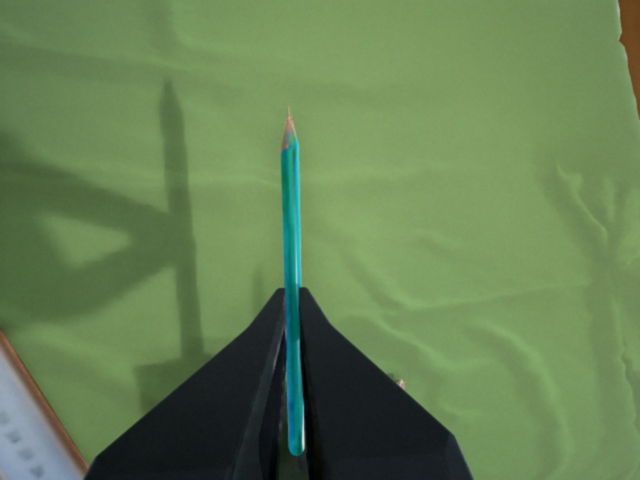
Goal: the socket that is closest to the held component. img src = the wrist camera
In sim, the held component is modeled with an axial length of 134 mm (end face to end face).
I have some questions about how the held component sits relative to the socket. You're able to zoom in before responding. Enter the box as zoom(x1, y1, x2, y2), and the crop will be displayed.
zoom(230, 360, 350, 480)
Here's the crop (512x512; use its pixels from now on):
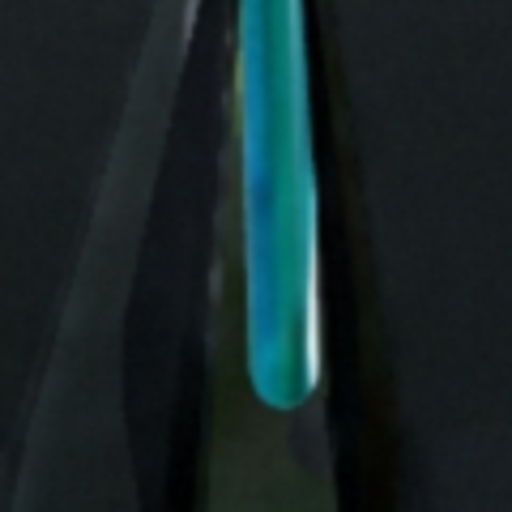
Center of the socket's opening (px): (327, 435)
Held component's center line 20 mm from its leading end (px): (279, 186)
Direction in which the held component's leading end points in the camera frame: [0.01, 0.99, 0.12]
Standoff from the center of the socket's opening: 2.6 mm
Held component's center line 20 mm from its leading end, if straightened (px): (254, 188)

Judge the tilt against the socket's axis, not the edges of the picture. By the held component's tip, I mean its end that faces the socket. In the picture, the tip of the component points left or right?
left

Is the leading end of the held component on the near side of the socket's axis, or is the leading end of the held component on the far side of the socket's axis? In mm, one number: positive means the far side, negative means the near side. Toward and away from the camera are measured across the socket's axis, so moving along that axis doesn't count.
4.5
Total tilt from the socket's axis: 7°
